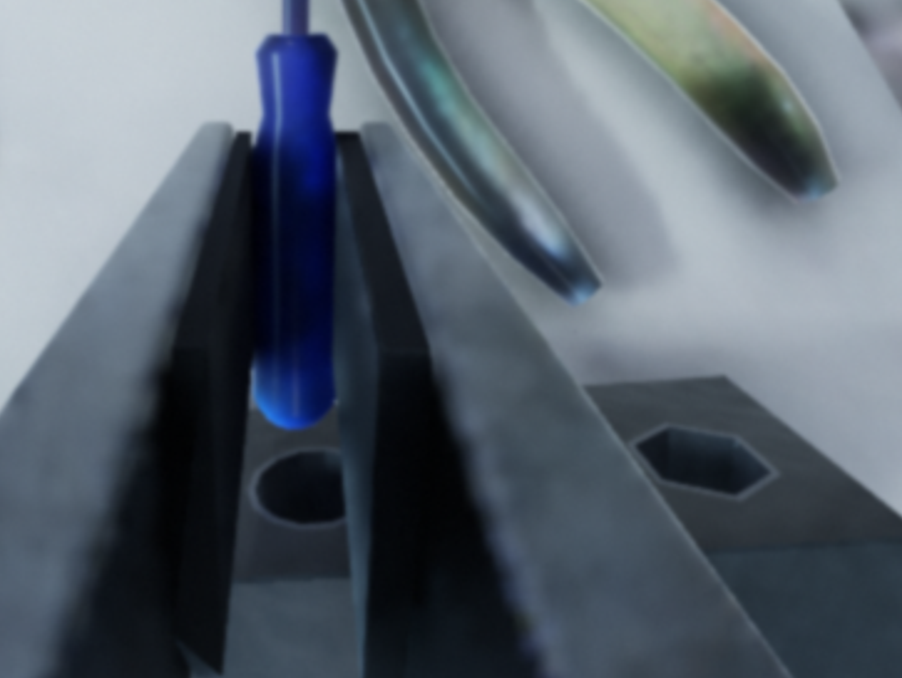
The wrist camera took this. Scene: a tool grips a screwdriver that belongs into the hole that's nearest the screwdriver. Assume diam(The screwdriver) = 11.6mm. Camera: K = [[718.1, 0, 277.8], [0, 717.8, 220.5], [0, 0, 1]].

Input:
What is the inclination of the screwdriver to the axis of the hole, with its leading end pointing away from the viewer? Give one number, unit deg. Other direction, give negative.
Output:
5

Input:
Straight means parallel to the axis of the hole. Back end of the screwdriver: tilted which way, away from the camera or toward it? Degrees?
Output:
Toward the camera, 5°

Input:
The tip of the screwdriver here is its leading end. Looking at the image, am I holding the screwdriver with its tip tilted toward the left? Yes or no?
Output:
Yes

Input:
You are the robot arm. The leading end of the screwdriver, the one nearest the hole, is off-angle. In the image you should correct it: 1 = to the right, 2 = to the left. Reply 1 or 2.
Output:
1
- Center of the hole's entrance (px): [314, 484]
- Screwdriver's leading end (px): [294, 411]
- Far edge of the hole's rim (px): [310, 450]
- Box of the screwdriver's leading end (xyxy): [259, 392, 330, 432]
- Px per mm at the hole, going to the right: 7.1
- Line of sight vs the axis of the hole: 55°
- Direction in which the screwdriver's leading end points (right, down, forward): [0.00, 0.94, 0.33]
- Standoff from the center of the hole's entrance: 11.9 mm
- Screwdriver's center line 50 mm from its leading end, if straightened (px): [260, 34]
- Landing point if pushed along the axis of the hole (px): [301, 487]
